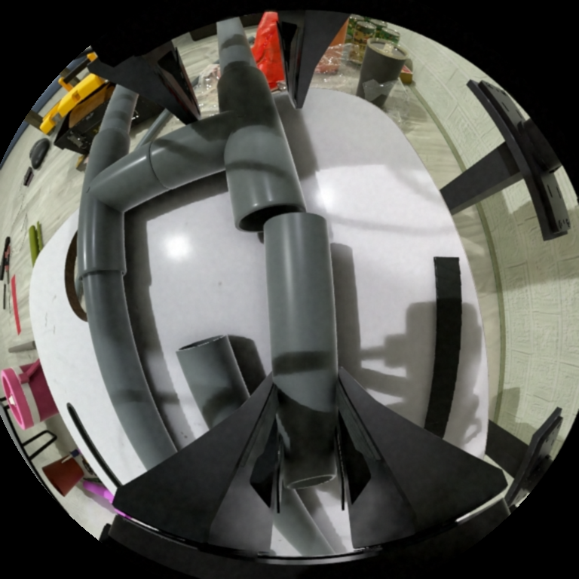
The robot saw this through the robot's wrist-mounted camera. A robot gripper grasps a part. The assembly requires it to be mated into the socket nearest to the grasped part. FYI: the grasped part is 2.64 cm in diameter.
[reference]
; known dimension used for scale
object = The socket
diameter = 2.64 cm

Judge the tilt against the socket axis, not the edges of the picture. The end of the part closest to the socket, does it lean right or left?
It leans right.
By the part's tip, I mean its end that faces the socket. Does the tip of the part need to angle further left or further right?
Further left
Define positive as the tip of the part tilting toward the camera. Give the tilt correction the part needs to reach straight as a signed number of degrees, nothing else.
3
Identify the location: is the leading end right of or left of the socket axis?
Right
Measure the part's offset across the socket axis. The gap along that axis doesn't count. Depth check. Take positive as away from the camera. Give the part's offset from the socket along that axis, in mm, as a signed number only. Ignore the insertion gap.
-2.6
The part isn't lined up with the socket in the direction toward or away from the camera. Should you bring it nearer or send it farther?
Farther
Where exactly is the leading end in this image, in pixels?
(295, 224)
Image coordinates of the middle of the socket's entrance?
(271, 219)
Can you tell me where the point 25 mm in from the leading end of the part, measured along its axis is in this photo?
(299, 284)
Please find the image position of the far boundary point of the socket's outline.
(274, 228)
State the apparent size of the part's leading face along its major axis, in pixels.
64
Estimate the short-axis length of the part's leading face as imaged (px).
22
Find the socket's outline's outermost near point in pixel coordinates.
(266, 207)
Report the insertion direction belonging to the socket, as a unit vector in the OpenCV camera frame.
[-0.22, -0.98, 0.02]
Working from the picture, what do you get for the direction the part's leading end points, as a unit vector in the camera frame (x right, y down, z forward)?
[-0.06, -1.00, 0.07]
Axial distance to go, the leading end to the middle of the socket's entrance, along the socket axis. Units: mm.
5.8 mm
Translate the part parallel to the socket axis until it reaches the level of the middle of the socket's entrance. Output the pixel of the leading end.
(292, 212)
